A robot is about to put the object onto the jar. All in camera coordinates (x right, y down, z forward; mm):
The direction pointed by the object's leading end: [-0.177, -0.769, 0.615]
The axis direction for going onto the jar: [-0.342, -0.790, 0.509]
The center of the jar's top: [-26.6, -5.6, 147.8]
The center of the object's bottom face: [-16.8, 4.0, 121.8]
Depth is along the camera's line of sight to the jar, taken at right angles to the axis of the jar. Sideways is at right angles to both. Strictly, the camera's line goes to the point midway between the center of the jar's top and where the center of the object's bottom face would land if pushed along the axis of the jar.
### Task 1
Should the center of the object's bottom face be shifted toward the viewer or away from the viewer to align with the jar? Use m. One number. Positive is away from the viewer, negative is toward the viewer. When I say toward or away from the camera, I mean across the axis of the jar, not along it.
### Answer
0.017
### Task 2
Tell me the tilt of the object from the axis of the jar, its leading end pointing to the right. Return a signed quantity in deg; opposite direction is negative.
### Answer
9
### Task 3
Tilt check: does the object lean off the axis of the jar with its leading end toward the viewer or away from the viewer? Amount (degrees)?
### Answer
6 deg away
